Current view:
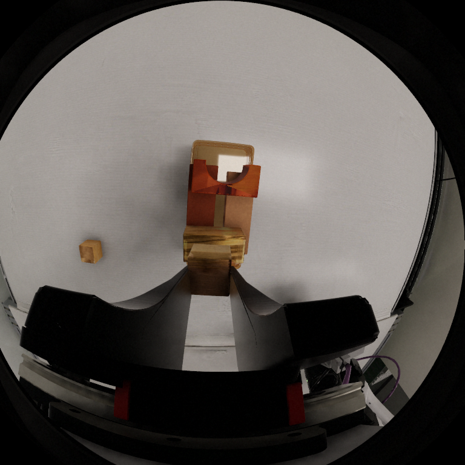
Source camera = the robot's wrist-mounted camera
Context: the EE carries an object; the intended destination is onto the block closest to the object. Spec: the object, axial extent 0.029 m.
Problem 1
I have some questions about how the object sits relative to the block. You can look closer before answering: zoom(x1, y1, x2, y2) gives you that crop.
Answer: zoom(150, 180, 270, 300)
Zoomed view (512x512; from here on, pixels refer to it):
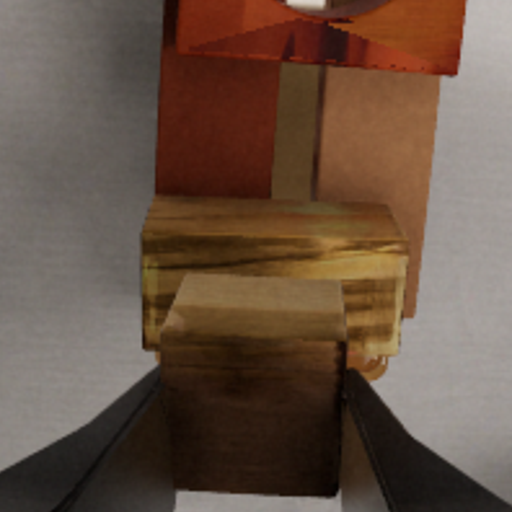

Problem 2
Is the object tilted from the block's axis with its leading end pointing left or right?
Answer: Right

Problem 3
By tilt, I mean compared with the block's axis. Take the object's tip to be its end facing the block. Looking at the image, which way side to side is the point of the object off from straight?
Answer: Right

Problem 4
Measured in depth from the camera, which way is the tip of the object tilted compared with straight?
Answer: Away from the camera

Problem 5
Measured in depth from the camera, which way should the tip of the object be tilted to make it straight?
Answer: Toward the camera

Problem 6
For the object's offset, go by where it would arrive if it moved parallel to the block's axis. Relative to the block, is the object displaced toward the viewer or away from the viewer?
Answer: Toward the viewer

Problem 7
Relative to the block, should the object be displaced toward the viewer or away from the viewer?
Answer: Away from the viewer

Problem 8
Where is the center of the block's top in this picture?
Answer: [274, 297]

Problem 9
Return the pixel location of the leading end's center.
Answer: [261, 347]

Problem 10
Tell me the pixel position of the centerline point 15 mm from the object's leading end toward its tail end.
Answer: [256, 382]

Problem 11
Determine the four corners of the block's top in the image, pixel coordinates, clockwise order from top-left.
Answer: [139, 231], [412, 239], [399, 358], [141, 353]

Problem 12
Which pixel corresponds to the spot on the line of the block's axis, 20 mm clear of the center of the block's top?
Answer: [278, 336]

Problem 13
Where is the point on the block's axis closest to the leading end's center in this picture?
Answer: [281, 357]

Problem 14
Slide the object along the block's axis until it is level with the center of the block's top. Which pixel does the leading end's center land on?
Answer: [257, 289]
